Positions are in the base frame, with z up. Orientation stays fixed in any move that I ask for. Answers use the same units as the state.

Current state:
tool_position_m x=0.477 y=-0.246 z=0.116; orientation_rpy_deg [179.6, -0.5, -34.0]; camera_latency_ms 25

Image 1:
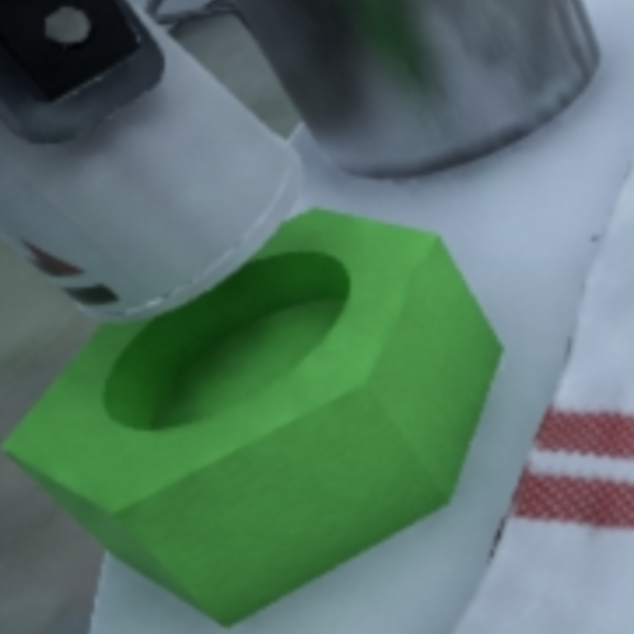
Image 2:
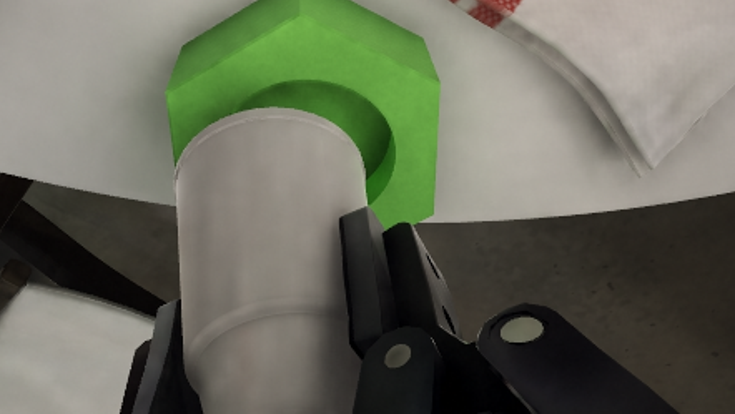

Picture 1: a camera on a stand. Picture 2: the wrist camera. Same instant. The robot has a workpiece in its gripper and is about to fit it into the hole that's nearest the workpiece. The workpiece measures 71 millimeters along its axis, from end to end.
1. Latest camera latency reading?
25 ms
